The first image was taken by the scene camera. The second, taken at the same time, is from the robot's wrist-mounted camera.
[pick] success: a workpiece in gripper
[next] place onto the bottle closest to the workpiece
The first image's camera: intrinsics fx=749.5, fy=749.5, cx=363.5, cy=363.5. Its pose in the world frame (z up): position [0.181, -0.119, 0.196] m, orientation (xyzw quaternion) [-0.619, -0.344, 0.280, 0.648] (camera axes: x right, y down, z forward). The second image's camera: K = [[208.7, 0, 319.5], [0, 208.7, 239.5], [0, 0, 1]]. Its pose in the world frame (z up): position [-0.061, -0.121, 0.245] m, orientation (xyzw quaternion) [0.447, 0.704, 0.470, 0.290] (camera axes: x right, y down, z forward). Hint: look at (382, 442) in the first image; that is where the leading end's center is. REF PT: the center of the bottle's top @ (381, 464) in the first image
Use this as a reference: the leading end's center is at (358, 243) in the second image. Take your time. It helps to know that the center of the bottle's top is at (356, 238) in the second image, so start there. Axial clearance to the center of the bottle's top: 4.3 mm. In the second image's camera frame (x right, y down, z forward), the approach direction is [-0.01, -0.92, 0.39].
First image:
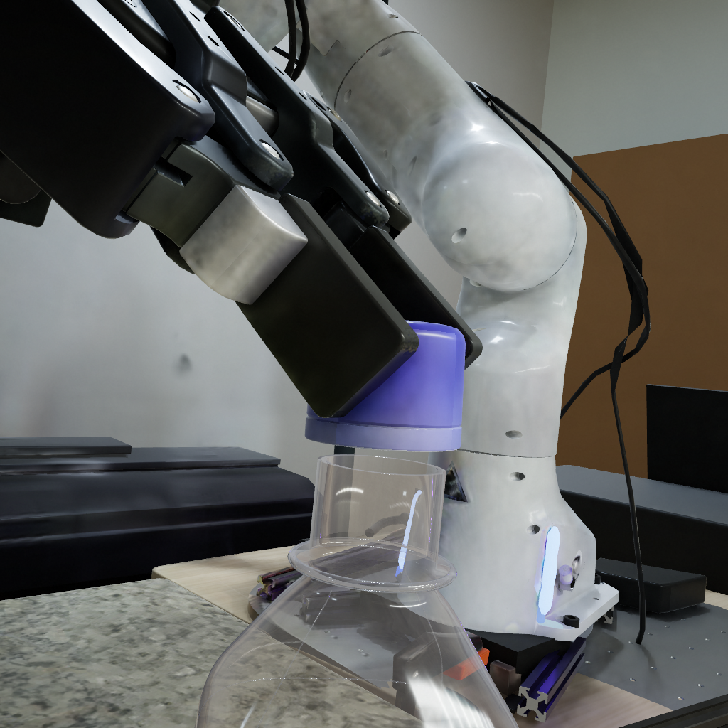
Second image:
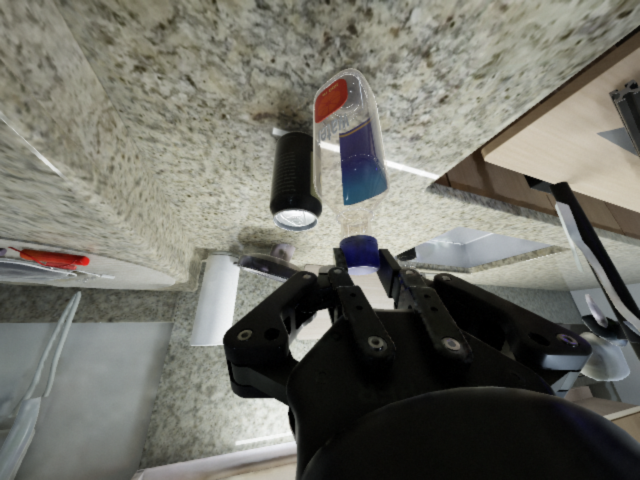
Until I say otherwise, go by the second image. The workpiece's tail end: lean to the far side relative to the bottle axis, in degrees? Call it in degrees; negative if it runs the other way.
-2
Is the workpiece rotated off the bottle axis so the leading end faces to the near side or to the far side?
Far side
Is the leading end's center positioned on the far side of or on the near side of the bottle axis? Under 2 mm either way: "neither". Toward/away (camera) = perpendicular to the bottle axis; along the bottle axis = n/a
neither
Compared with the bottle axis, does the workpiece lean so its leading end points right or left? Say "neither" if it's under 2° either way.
neither
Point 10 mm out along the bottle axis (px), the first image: (386, 413)
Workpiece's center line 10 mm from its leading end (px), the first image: (385, 391)
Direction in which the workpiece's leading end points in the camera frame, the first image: [-0.07, 1.00, -0.01]
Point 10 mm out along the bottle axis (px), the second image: (357, 249)
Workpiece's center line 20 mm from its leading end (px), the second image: (360, 266)
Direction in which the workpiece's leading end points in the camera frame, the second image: [-0.01, -0.91, 0.42]
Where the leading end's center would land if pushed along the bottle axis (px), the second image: (357, 238)
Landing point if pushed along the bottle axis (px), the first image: (380, 463)
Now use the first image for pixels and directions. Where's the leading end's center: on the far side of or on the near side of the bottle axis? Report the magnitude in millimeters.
Far side, 1 mm
